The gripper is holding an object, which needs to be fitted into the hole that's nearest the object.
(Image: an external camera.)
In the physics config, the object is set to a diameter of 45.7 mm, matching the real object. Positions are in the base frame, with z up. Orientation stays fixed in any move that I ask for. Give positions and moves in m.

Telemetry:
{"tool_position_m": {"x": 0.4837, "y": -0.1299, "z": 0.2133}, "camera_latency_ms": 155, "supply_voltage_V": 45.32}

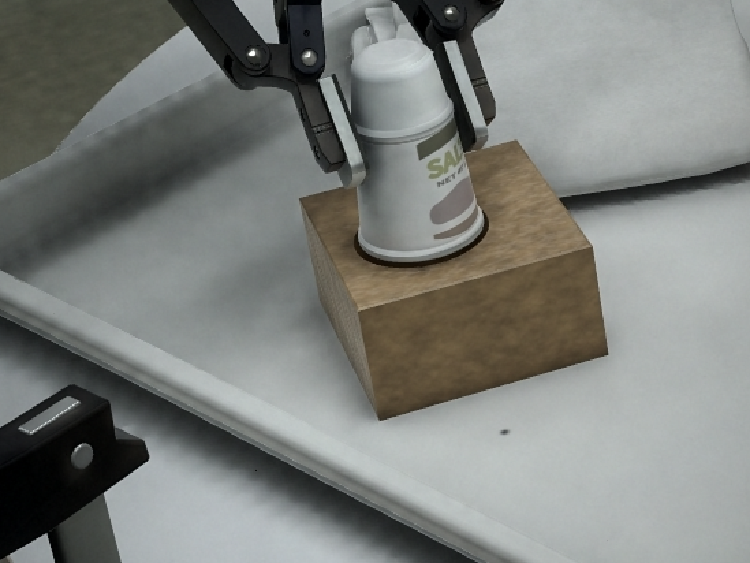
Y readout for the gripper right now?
-0.1299
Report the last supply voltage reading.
45.32 V
